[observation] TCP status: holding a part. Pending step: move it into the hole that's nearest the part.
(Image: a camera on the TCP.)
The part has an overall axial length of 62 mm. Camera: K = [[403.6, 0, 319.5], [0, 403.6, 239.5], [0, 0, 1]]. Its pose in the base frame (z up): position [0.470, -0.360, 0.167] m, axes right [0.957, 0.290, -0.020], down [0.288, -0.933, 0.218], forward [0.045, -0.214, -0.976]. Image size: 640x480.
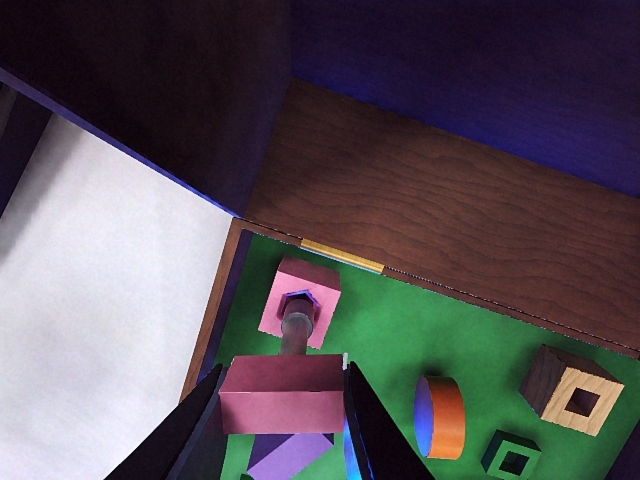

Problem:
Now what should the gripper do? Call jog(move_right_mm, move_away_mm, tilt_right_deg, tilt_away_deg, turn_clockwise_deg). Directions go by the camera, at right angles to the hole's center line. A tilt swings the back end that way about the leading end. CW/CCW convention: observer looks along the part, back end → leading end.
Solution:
jog(-0.3, 0.0, 0, 1, 0)
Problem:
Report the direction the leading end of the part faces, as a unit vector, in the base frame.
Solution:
[0.00, -0.01, -1.00]
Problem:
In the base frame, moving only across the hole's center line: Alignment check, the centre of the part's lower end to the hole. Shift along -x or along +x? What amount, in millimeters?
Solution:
-x, 0.3 mm
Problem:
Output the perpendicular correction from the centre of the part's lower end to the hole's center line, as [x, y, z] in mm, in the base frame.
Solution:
[-0.3, 0.0, 0.0]
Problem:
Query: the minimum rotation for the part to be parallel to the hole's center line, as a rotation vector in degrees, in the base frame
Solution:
[1, 0, 0]
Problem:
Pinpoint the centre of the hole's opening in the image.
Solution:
(299, 311)
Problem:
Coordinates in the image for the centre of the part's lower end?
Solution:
(299, 312)
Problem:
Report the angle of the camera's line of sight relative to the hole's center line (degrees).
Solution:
23°
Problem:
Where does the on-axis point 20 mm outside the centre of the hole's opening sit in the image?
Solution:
(294, 334)
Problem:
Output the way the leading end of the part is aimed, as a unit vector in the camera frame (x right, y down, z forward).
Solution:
[0.02, -0.21, 0.98]
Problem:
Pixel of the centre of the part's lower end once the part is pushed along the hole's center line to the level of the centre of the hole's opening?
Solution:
(299, 311)
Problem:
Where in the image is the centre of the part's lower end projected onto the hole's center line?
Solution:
(298, 312)
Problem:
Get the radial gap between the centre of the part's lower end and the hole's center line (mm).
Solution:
0.3 mm
